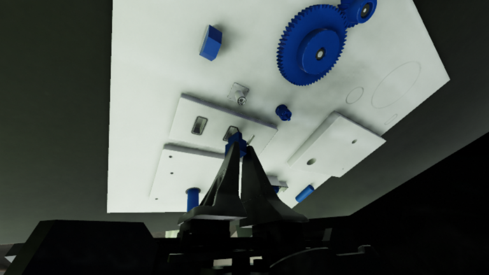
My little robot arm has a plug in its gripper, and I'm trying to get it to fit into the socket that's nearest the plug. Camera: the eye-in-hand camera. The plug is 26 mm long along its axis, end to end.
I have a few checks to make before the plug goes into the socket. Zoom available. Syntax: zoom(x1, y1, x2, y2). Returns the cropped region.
zoom(170, 90, 270, 190)
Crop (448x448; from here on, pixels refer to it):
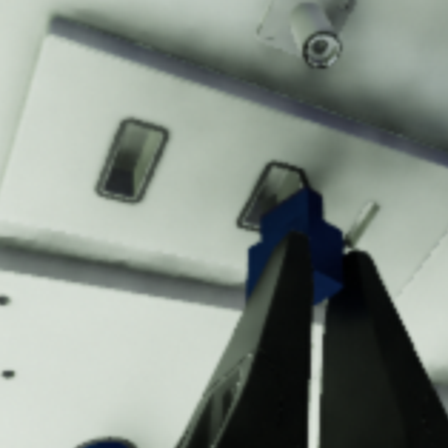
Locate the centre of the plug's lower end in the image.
(294, 207)
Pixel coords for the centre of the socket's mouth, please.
(275, 199)
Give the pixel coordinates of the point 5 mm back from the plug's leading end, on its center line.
(294, 223)
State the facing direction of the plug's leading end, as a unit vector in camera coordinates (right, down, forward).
[-0.05, -0.78, 0.62]
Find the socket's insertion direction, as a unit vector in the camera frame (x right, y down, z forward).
[-0.24, -0.64, 0.73]
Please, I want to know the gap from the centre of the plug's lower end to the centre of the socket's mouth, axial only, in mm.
4.5 mm
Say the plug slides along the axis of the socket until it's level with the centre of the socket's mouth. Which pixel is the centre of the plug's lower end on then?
(290, 196)
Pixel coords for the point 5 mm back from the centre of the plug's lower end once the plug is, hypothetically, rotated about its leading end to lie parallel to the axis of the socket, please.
(298, 220)
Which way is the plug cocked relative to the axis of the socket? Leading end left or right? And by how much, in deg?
right, 12°
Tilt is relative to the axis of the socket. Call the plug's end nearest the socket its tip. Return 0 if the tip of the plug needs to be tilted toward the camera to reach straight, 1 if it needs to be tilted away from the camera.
1
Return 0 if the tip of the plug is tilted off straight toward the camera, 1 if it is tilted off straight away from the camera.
0
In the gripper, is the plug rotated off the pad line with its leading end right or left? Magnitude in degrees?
Can't tell exactly from this view: somewhere between 19° left and 9° right. A closer look or another angle would help.
